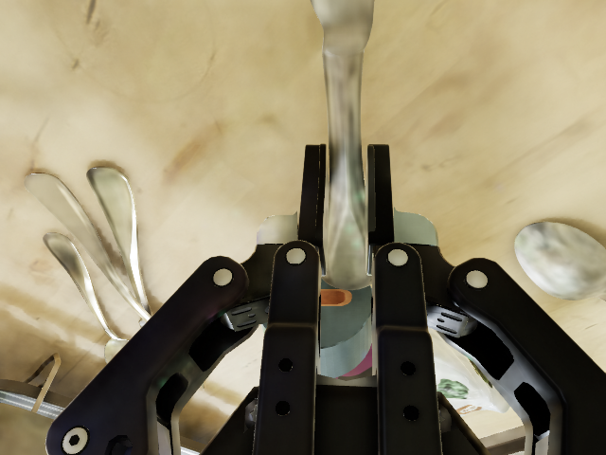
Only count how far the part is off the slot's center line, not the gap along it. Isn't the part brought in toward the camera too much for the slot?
Yes
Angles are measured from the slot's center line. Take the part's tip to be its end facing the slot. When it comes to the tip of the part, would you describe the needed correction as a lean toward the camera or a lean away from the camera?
Toward
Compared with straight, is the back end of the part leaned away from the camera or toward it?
Toward the camera
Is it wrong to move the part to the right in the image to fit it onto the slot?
Yes
